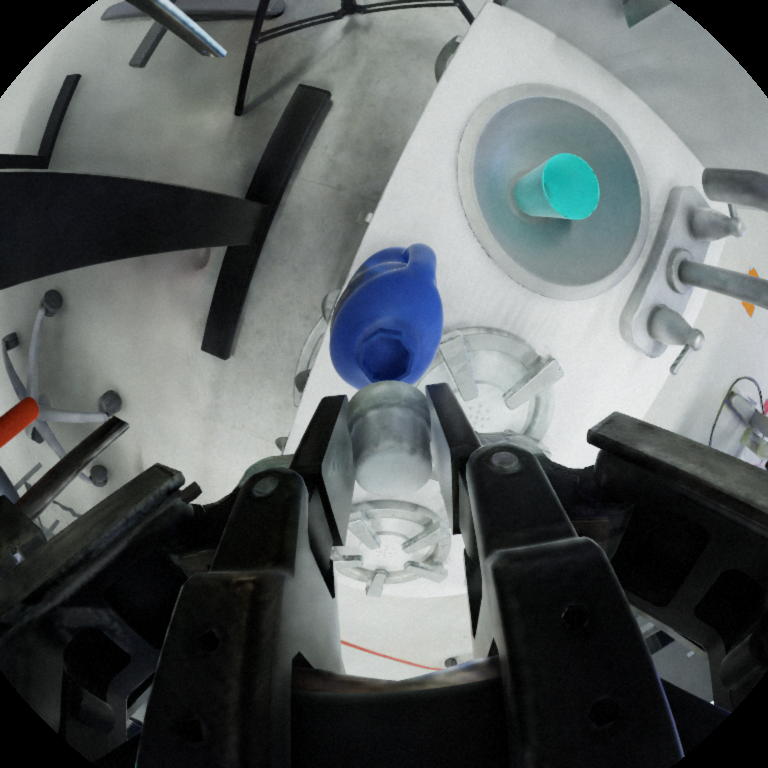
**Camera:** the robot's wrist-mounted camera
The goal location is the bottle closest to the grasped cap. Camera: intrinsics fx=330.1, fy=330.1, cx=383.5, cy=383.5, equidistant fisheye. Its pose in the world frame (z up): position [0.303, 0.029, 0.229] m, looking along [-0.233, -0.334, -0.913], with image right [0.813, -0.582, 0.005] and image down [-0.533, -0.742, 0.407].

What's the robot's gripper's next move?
Swing the grasped cap's rear end 10 degrees to the near side, pivoting on its leading end. Shift the grasped cap 9 mm to the near side. Then guide it straight on.

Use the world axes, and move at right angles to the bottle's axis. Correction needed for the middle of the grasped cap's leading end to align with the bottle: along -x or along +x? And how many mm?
+x, 5 mm

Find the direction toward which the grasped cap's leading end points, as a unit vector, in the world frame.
[0.07, 0.17, -0.98]

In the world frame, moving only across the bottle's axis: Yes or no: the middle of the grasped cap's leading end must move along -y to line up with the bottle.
No

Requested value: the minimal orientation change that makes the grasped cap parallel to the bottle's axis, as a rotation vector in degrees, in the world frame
[-10, 4, 0]
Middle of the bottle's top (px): [386, 360]
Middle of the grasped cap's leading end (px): [388, 413]
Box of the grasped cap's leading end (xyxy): [346, 378, 430, 443]
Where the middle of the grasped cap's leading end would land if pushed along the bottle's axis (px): [387, 383]
